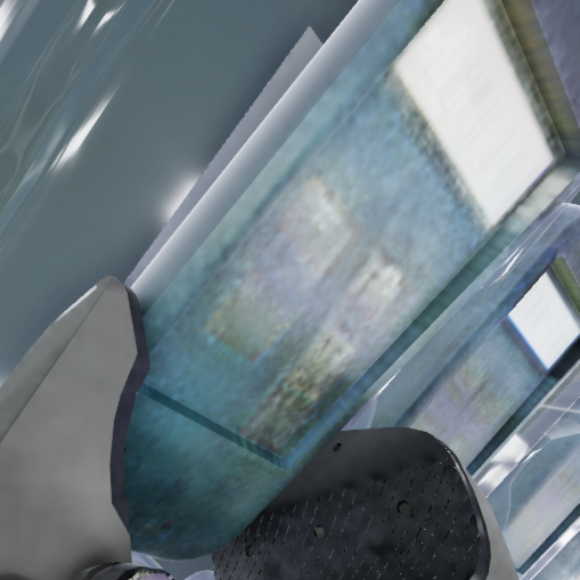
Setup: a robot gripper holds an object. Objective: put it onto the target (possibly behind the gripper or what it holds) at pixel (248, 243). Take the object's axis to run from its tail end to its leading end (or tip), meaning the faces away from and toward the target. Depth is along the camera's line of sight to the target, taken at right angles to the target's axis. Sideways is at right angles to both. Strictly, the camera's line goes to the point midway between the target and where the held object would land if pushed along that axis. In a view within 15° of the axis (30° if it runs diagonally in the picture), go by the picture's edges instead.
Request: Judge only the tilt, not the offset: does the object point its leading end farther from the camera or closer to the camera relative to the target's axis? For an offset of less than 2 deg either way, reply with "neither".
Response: neither

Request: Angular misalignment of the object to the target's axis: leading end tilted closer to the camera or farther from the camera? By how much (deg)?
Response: Farther, 1 deg

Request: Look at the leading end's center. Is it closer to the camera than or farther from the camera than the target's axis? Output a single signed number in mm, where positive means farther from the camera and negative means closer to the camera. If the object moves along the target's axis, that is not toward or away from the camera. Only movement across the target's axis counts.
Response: 5.3

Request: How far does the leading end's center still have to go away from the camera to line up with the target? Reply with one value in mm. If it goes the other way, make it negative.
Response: -5.3

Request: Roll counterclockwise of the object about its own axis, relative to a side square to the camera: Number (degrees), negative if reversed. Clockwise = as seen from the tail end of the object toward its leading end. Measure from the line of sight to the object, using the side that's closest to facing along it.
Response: -3

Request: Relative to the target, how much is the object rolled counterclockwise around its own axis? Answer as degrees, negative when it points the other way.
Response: -1

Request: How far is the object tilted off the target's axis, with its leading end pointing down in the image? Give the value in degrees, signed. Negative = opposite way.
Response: -4

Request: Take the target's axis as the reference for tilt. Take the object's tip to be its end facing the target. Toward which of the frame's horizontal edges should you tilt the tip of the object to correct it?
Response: Toward the bottom edge
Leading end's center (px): (300, 277)
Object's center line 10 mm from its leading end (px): (326, 298)
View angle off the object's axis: 37 deg
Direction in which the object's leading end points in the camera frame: [-0.33, -0.51, 0.79]
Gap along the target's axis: 13.9 mm
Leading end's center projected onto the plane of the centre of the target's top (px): (265, 256)
